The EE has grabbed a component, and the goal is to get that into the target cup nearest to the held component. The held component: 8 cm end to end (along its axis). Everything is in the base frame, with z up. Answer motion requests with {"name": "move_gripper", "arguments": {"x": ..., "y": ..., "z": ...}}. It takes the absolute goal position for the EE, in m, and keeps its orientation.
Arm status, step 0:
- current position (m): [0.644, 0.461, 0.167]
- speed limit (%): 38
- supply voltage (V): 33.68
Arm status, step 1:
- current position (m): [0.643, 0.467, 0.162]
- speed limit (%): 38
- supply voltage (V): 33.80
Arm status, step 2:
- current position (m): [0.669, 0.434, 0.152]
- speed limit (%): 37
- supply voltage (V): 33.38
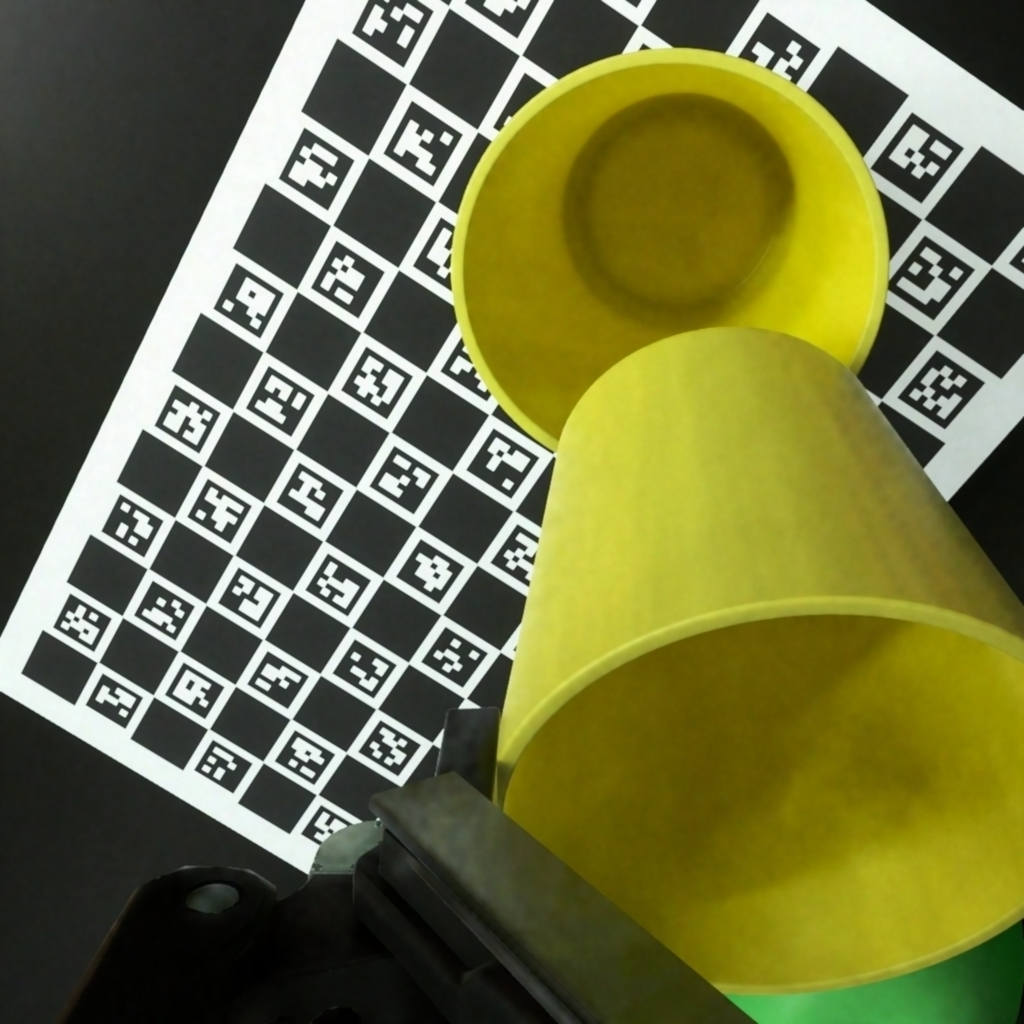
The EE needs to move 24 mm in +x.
{"name": "move_gripper", "arguments": {"x": 0.693, "y": 0.434, "z": 0.152}}
